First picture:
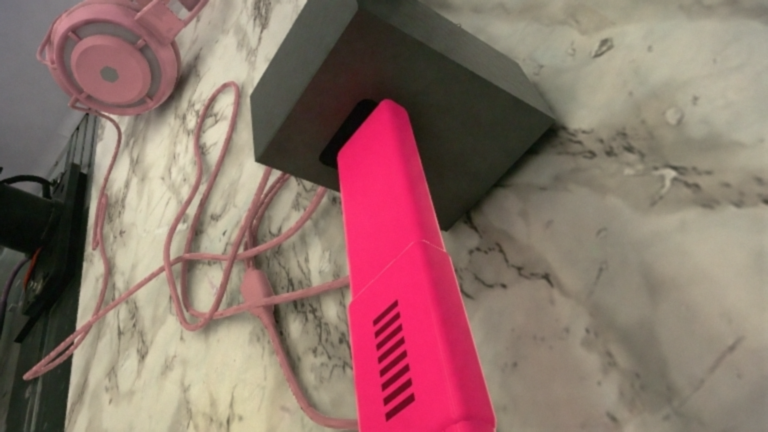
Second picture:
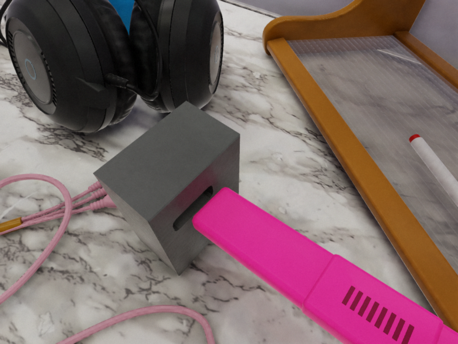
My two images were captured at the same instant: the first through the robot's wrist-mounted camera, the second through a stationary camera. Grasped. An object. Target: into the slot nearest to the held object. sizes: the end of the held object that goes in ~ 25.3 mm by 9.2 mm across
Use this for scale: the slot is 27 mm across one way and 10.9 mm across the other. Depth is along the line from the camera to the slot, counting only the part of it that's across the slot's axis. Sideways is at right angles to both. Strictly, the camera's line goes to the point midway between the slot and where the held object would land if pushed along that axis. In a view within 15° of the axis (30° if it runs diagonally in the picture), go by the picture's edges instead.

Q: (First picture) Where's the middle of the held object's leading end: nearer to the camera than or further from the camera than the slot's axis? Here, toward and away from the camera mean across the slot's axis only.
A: nearer
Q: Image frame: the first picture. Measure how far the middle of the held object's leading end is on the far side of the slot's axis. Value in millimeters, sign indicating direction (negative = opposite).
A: -3.0
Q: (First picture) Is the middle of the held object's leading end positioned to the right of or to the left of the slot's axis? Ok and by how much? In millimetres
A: right, 5.5 mm
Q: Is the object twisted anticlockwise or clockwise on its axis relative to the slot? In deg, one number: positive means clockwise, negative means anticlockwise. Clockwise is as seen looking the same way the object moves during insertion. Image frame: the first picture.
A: 4
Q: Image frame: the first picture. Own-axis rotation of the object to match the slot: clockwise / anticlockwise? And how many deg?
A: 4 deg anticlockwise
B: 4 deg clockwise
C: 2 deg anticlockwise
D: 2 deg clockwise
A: A
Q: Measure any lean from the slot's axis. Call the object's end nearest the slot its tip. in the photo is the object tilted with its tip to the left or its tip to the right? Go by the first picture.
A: right
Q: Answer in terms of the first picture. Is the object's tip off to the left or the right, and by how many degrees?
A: The right, 4°
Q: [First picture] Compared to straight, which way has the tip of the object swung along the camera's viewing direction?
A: Away from the camera
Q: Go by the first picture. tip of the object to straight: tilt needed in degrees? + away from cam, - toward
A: -5°
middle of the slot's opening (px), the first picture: [353, 136]
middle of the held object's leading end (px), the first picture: [370, 130]
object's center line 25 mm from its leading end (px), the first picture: [380, 183]
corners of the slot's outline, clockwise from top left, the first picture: [363, 95], [392, 110], [344, 172], [315, 161]
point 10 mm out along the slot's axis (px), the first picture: [358, 157]
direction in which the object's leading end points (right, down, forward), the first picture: [-0.12, -0.66, 0.74]
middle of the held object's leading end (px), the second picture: [208, 205]
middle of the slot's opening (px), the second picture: [194, 208]
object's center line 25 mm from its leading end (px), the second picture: [249, 233]
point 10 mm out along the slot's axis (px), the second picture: [209, 220]
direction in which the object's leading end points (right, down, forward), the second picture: [-0.77, -0.46, 0.45]
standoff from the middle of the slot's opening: 3.6 mm
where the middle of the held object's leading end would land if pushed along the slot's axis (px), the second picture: [202, 201]
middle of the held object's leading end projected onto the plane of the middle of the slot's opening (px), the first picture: [368, 123]
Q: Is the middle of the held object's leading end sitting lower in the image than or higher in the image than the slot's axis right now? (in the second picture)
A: higher
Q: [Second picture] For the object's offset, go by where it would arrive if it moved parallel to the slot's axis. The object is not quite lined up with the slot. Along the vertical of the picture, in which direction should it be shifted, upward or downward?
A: Downward
